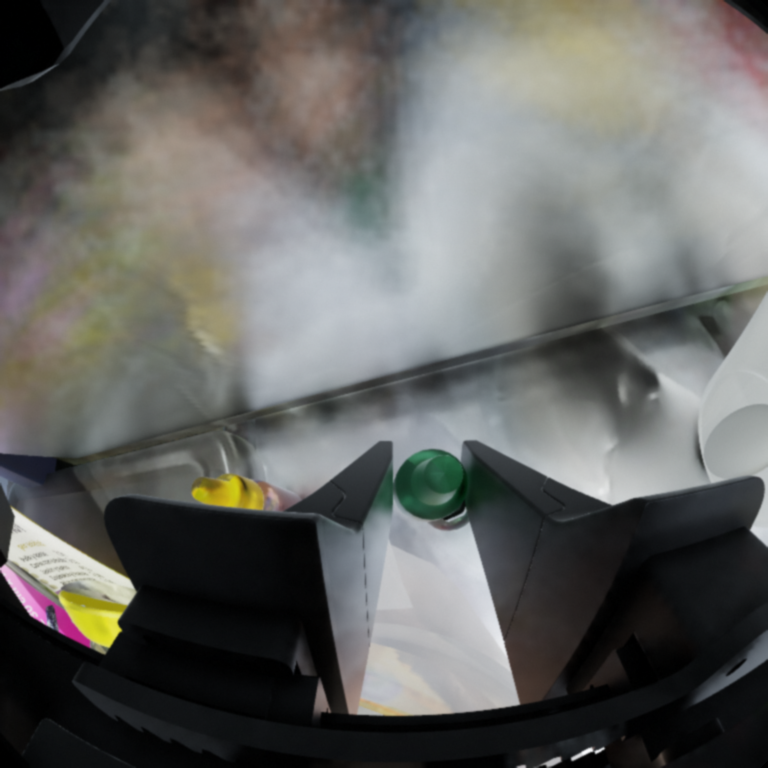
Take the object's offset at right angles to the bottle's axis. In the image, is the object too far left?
Yes

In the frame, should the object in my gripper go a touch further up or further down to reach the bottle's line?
down

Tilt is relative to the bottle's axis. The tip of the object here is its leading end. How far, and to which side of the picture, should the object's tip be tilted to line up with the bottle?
13.5° to the right

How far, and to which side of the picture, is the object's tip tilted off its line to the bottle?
13.5° to the left

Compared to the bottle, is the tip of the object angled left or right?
Left.
